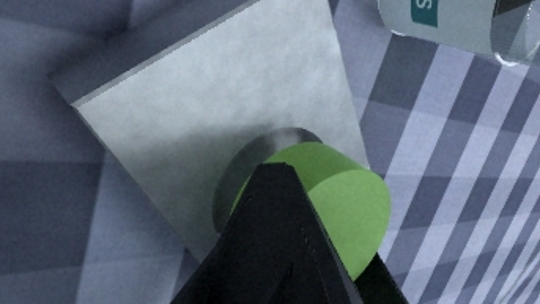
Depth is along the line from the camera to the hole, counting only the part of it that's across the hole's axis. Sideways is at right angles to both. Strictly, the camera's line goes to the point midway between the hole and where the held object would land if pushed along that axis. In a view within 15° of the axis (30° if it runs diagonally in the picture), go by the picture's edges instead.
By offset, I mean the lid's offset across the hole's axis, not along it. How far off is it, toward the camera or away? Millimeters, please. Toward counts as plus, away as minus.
+7.4 mm

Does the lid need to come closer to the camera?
No.
